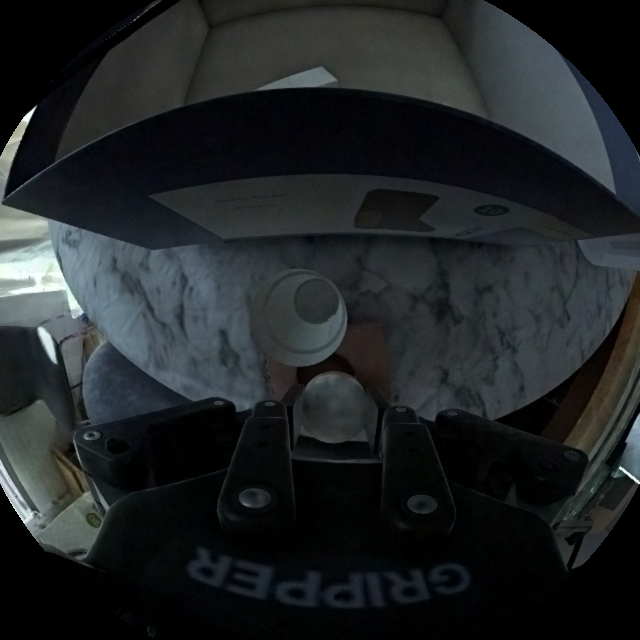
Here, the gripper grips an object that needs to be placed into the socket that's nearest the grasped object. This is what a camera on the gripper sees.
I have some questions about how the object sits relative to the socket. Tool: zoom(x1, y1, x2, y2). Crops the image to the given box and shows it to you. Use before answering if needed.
zoom(280, 310, 430, 460)
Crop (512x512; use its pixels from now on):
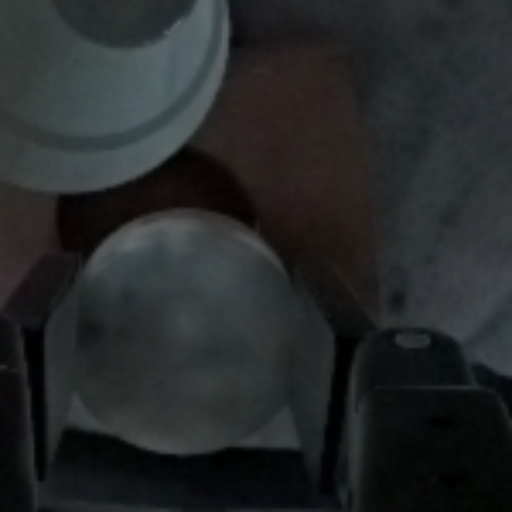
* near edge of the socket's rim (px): (159, 139)
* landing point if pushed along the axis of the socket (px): (185, 285)
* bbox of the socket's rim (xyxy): [47, 140, 258, 333]
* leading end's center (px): (184, 315)
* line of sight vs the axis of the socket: 23°
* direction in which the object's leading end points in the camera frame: [0.06, 0.00, 1.00]
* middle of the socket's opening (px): (152, 241)
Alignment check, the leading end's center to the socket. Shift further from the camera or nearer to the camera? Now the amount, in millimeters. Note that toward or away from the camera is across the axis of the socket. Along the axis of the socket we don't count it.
nearer, 8 mm
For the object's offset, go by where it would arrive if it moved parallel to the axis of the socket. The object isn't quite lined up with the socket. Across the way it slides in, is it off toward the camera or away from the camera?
away
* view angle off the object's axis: 19°
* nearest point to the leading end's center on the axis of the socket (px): (149, 267)
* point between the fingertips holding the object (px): (184, 316)
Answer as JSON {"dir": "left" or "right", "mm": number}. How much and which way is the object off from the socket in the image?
{"dir": "right", "mm": 6}
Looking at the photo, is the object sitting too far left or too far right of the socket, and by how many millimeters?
Too far right, 6 mm
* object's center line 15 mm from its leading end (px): (183, 347)
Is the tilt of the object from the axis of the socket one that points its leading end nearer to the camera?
no
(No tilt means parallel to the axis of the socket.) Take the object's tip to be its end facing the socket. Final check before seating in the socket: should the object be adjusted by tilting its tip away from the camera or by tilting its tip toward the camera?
It should be adjusted by tilting its tip 8° toward the camera.
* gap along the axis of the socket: 12 mm
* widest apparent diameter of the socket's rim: 212 px
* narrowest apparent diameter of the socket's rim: 193 px
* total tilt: 8°
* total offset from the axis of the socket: 10 mm
